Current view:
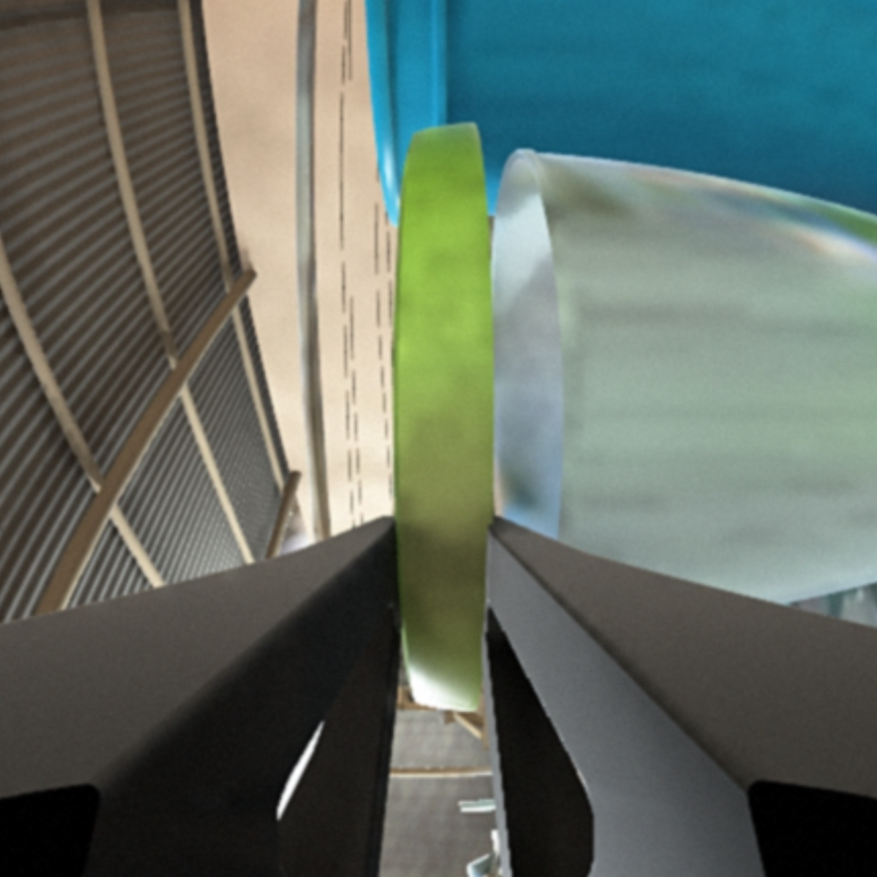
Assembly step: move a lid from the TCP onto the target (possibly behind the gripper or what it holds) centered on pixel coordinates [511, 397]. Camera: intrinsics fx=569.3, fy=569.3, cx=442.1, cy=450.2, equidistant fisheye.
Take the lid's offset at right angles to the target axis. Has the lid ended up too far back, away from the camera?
No

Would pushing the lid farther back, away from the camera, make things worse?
No

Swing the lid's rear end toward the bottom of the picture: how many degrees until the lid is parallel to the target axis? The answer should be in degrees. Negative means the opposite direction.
1

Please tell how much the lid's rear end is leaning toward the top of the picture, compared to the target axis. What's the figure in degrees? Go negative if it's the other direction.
1

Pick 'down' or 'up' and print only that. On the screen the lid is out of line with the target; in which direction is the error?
down

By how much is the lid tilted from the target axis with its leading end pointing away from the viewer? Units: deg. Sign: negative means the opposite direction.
-1
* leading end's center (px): (469, 417)
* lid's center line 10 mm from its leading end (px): (428, 417)
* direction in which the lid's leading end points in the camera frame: [1.00, 0.00, 0.00]
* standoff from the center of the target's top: 13.1 mm
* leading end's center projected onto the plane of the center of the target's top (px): (522, 416)
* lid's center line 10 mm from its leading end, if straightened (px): (428, 418)
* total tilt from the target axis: 1°
